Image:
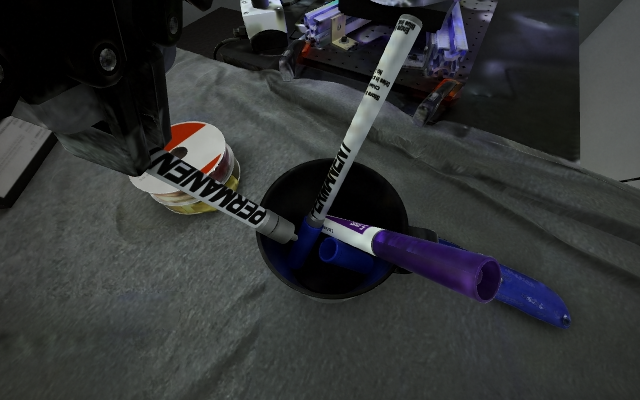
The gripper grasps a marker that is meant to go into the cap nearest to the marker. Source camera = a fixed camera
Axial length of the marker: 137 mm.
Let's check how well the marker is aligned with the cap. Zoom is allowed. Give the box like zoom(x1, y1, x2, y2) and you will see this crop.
zoom(200, 160, 360, 320)
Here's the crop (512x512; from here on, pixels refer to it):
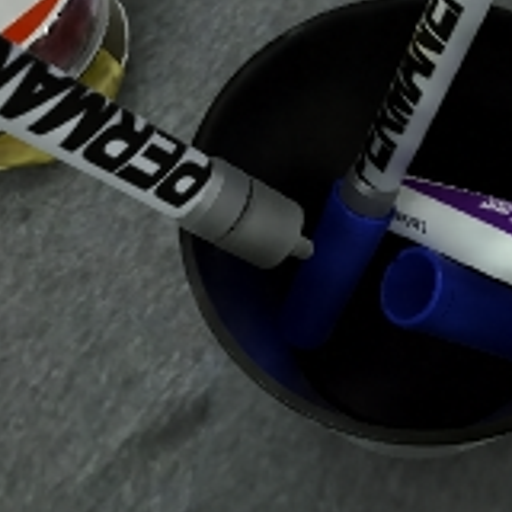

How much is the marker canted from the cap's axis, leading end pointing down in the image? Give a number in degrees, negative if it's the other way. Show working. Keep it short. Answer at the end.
Leading end at [311, 253]
50 mm back along its center line: [57, 113]
If it were straight, that would be at [42, 148]
The difference has a component of 39.5 px up in the image
At about 7.2 px/mm, that's 39.5 / 7.2 = 5.5 mm
Its tail end leans asin(5.5 / 50) = 6° that way, so its leading end points down in the image
Answer: +6

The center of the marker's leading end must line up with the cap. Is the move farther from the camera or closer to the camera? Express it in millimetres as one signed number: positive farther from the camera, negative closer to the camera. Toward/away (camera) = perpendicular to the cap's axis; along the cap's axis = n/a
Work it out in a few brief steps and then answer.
Leading end at [311, 253], cap at [409, 285]
Gap along the axis ≈ 26.1 mm
Pushed straight in, it lands at [404, 289]
Its miss has a component of 3.8 px farther from the camera
Scale that way ≈ 3.42 px/mm
Offset = 3.8 / 3.42 = 1.1 mm
Answer: -1.1

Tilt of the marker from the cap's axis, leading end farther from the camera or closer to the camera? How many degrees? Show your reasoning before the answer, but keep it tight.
If it were straight, the marker would be seen about 53° from end-on
It's seen about 57° from end-on
Its tail end leans 57 - 53 = 4° farther from the camera, so its leading end points closer to the camera
Answer: Closer, 4 deg
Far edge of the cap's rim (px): [387, 276]
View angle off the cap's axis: 44 deg
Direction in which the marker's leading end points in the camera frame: [0.68, 0.51, 0.53]
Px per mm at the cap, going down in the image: 4.9
